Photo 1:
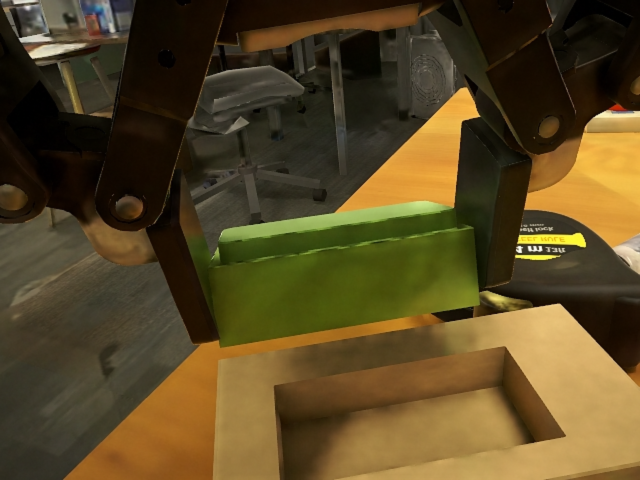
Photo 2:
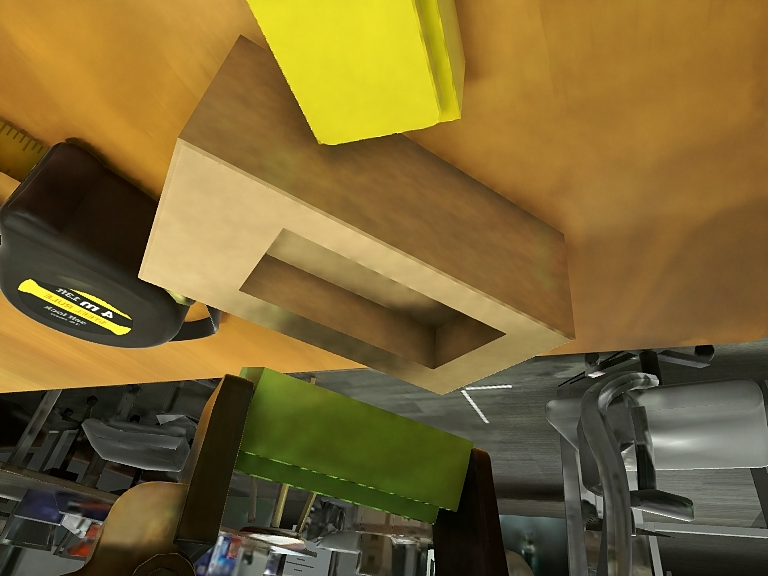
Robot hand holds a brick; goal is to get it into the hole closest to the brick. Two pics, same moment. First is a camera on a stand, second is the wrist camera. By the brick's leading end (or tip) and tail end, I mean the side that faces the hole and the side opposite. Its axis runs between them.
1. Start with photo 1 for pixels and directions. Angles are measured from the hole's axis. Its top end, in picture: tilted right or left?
left
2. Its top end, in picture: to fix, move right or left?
right
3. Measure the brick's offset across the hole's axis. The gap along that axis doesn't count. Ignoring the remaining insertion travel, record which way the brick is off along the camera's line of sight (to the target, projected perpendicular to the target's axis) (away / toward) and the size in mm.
Away, 21 mm
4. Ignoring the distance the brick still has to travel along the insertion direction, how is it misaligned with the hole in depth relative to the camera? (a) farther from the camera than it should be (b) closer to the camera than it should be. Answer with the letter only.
a
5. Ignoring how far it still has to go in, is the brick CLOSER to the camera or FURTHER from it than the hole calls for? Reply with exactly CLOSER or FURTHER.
FURTHER
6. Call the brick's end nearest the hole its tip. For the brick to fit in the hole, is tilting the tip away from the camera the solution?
Yes
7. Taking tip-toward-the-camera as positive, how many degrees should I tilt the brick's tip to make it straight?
-18.3 degrees
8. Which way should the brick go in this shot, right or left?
It should go right.
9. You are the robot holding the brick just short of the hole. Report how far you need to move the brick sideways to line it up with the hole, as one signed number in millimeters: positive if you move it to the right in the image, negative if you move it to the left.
+14 mm
